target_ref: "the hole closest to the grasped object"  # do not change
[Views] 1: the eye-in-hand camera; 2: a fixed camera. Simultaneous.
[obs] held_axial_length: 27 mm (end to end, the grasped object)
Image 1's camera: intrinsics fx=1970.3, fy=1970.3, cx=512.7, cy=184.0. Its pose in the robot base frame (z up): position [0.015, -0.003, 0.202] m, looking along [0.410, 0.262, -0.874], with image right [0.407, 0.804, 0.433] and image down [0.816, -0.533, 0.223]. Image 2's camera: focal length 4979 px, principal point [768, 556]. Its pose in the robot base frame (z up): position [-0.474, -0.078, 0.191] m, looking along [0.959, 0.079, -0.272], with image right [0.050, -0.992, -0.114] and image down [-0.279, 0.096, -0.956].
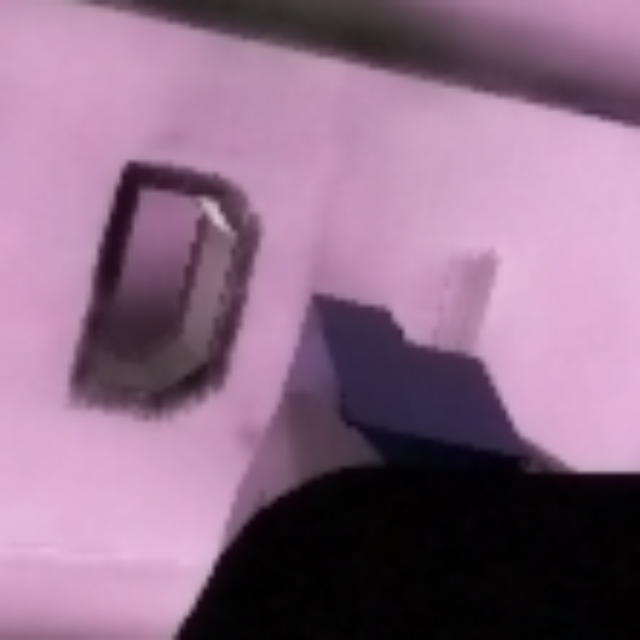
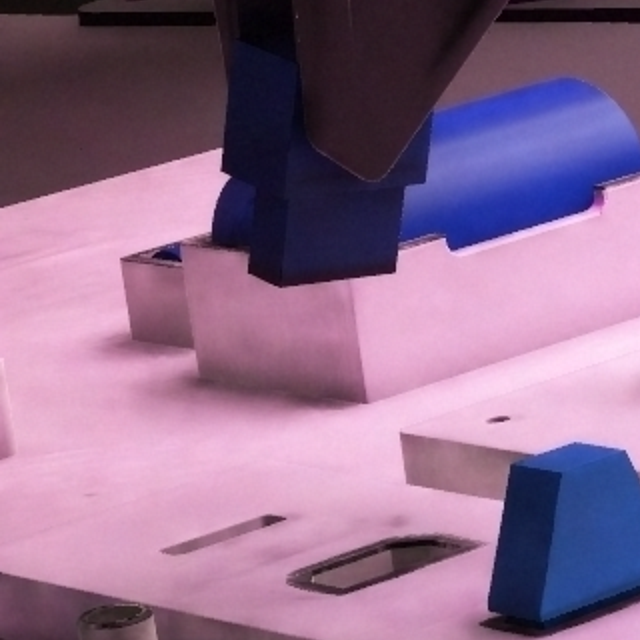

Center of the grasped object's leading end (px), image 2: [314, 269]
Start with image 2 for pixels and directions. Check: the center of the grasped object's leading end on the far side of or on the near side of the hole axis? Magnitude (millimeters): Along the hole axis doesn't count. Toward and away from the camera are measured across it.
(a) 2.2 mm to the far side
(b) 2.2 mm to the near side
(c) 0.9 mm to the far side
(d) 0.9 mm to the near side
c
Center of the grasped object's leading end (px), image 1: [338, 411]
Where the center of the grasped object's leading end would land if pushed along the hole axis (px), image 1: [198, 283]
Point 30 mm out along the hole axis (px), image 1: [281, 402]
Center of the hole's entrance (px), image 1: [171, 295]
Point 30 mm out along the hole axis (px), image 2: [342, 313]
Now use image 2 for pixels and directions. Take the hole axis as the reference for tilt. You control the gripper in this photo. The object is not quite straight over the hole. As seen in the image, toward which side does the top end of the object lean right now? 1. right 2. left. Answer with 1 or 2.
1
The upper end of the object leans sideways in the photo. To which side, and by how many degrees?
Right, 13°
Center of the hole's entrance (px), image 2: [377, 561]
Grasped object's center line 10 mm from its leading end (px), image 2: [322, 186]
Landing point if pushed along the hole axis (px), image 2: [356, 562]
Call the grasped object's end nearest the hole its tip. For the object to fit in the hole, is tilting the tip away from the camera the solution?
No
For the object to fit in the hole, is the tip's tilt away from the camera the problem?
Yes
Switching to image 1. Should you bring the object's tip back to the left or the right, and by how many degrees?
The left, 14°
